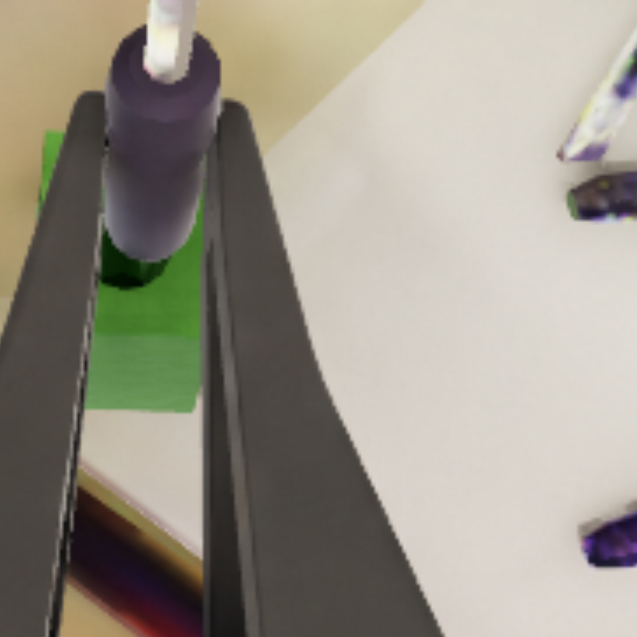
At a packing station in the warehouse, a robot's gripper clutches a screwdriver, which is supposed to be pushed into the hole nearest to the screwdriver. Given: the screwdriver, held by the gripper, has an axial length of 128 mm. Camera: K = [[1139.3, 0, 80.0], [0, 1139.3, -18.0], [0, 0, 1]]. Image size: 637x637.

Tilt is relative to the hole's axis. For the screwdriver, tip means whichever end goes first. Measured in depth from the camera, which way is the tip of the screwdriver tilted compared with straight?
Away from the camera
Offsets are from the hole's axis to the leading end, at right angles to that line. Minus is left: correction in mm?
-3.0 mm
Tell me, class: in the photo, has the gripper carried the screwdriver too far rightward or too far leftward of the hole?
It has carried it too far rightward.
